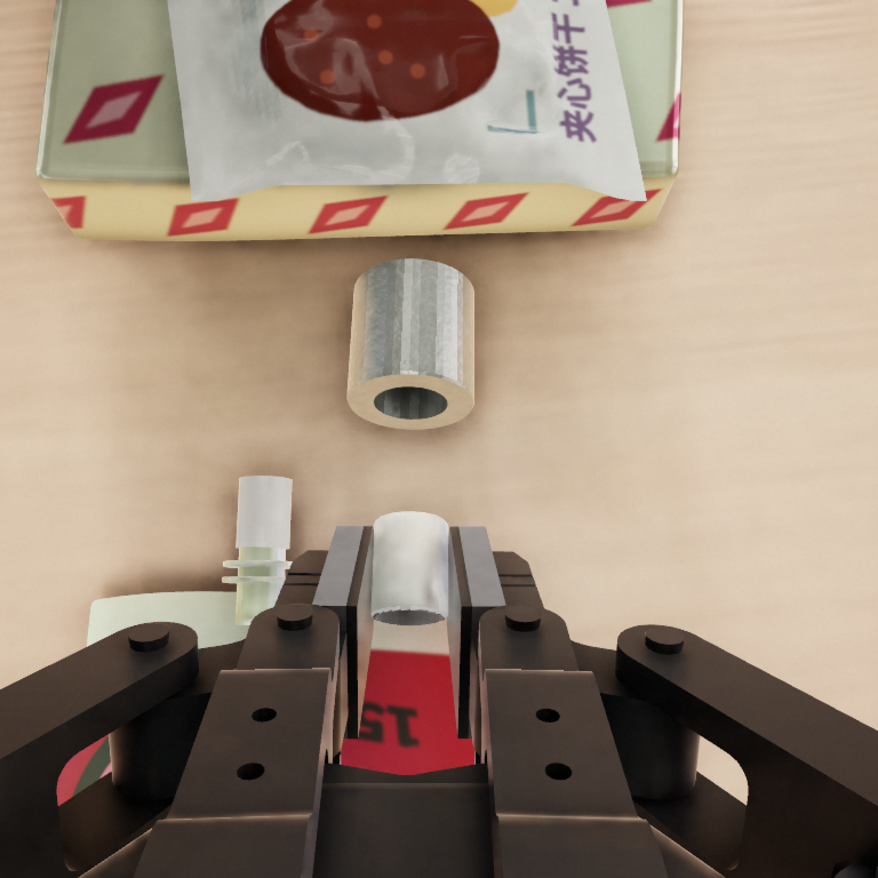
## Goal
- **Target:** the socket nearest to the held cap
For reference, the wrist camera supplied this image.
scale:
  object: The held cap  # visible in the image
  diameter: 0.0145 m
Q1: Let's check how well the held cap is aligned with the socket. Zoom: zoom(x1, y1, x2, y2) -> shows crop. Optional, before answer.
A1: zoom(210, 270, 620, 680)
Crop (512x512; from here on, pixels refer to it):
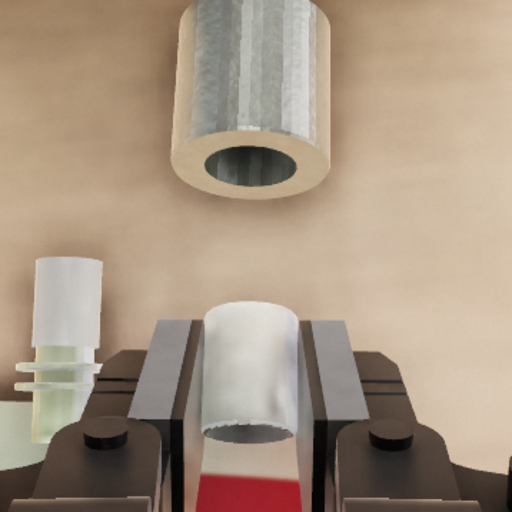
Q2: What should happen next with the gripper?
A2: Shift the held cap 0.8 mm left and 1.9 mm farther from the camera. Then slide it straight in.
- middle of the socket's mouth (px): (250, 167)
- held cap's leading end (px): (251, 315)
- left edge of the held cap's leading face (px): (203, 314)
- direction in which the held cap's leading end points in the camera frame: [0.01, -0.91, 0.42]
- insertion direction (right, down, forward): [0.02, -0.92, 0.40]
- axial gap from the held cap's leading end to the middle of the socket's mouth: 26.6 mm
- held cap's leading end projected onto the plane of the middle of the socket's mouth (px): (255, 162)
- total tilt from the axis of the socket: 1.2 deg
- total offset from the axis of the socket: 2.1 mm
